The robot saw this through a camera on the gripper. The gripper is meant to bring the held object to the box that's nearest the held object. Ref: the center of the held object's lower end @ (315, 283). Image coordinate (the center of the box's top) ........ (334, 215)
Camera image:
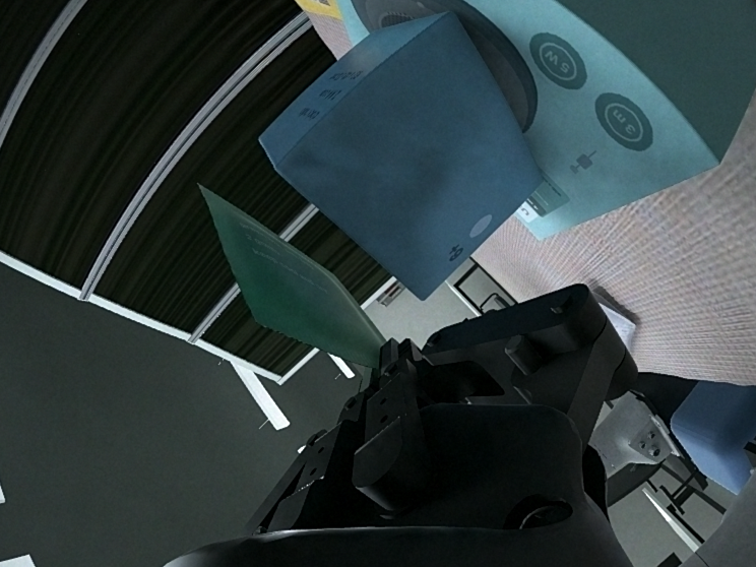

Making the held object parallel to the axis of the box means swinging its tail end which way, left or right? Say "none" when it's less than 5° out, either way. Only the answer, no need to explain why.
none
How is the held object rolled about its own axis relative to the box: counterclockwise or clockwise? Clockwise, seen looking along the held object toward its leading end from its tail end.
clockwise
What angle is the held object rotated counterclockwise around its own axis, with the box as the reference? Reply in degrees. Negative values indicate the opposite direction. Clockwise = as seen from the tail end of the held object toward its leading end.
-12
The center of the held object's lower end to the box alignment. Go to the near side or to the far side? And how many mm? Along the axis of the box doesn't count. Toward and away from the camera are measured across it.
Can't tell exactly from this view: probably between 6.0 mm to the near side and 19.0 mm to the far side. I'd look again from closer, or from another side.
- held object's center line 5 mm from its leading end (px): (307, 291)
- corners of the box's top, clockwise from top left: (255, 139), (366, 239), (423, 304), (273, 170)
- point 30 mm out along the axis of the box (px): (288, 264)
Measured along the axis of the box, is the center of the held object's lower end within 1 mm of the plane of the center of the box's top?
no
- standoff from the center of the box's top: 25.8 mm
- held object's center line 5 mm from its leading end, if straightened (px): (307, 291)
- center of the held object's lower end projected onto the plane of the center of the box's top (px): (357, 239)
